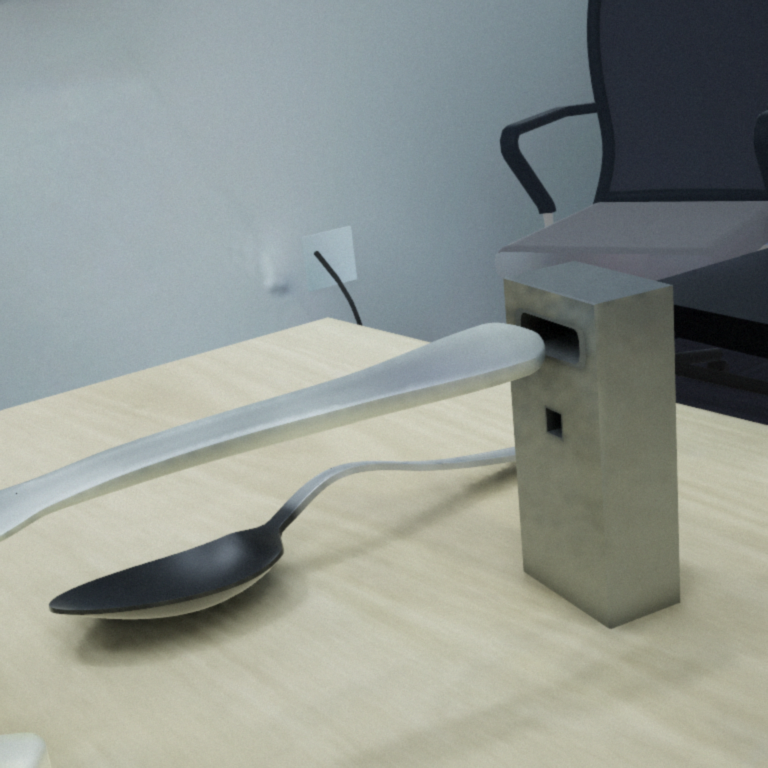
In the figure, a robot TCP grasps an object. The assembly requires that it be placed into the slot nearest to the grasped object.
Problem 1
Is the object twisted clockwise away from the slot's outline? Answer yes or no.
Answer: Yes

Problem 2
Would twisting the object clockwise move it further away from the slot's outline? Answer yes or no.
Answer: Yes

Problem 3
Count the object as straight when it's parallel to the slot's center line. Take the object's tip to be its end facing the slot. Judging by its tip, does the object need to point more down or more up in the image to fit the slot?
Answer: down

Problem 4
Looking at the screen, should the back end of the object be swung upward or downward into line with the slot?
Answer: upward
